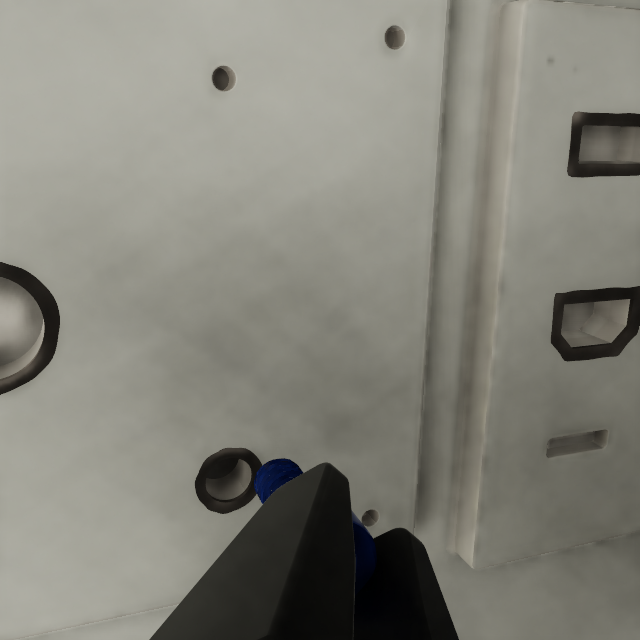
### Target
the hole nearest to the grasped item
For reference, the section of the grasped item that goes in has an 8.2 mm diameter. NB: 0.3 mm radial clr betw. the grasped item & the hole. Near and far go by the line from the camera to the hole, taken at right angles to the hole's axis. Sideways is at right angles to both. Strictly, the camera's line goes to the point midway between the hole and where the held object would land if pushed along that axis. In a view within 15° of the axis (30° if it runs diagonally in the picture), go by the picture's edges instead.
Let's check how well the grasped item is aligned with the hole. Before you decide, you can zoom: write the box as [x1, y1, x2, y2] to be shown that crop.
[160, 380, 330, 550]
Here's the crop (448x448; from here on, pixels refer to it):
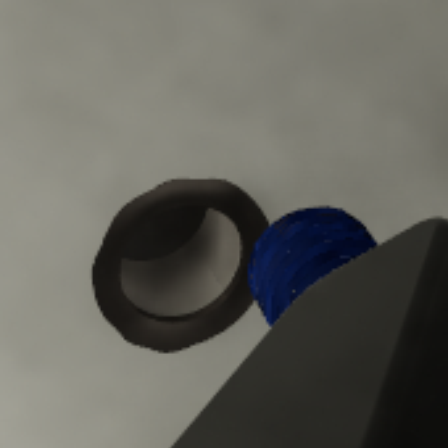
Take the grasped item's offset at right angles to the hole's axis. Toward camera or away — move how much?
2.5 mm away from the camera.
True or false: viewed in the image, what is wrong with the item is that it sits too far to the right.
True
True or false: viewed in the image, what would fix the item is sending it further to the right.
False
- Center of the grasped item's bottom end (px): [310, 263]
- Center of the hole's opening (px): [183, 264]
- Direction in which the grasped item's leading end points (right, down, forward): [-0.31, -0.19, 0.93]
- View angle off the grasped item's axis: 28°
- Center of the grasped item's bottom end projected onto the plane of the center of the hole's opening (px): [253, 181]
